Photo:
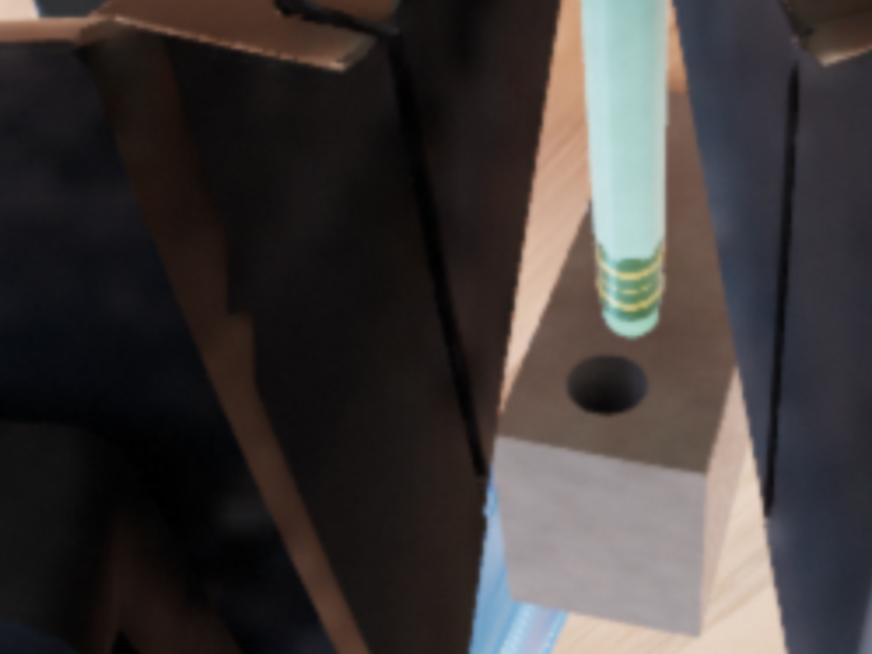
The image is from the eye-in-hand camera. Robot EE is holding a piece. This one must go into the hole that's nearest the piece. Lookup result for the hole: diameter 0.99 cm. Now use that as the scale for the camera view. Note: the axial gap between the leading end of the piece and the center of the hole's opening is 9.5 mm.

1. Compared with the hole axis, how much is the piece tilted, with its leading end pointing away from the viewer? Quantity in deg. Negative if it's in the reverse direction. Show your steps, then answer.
If it were straight, the piece would be seen about 45° from end-on
It's seen about 28° from end-on
Its back end leans 45 - 28 = 17° toward the viewer, so its leading end points away from the viewer
=> 17
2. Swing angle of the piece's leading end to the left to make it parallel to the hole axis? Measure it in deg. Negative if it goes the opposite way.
0
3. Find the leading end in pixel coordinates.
(631, 316)
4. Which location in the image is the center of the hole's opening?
(607, 384)
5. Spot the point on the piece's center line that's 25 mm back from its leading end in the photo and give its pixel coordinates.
(628, 202)
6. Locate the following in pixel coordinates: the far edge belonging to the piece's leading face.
(630, 292)
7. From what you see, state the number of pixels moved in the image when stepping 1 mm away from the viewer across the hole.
6.0
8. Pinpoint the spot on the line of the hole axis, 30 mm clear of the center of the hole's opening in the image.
(601, 196)
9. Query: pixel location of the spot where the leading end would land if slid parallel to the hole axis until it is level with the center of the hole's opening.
(632, 370)
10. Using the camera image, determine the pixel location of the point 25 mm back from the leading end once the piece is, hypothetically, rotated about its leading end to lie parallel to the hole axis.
(629, 150)
